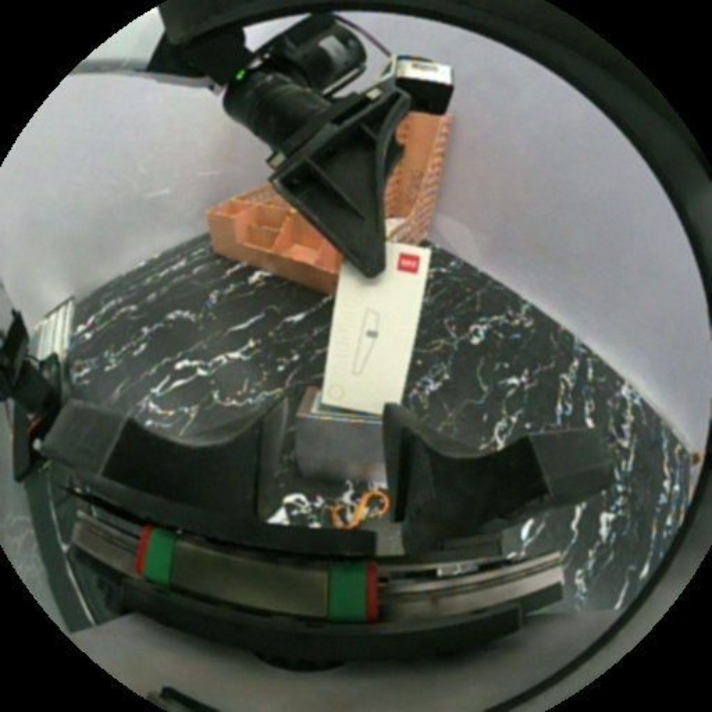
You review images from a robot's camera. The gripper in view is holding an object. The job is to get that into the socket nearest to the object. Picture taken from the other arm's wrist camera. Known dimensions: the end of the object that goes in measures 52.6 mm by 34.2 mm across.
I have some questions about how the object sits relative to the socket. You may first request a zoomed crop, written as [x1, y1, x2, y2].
[200, 230, 470, 500]
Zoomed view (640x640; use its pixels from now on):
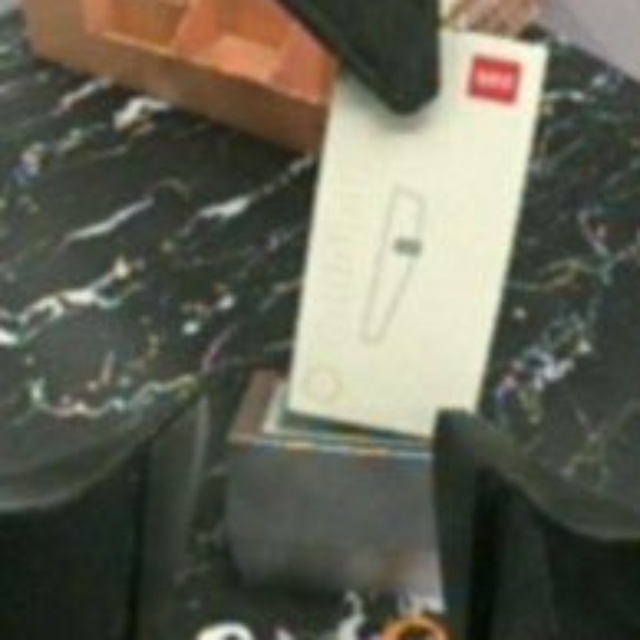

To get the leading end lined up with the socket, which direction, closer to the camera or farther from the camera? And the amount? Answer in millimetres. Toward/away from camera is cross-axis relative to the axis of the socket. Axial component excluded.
Can't tell exactly from this view: probably between 3.0 mm farther and 14.0 mm farther. A closer look or another angle would help.

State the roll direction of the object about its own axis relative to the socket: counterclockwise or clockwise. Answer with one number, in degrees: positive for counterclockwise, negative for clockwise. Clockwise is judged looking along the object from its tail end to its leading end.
-7.5

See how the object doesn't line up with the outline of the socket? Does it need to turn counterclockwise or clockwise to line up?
counterclockwise

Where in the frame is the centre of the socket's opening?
[368, 413]

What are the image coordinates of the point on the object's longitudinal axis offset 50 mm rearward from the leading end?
[410, 247]

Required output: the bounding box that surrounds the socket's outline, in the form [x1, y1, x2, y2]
[275, 384, 462, 445]

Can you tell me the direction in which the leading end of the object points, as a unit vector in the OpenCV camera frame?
[-0.16, 0.95, 0.25]

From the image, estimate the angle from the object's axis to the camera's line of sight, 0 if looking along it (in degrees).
66.3°

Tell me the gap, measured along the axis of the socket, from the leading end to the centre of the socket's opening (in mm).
5.7 mm

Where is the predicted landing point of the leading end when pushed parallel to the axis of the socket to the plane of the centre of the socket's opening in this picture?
[379, 422]

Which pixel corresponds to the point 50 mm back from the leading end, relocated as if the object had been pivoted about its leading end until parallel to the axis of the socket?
[400, 245]
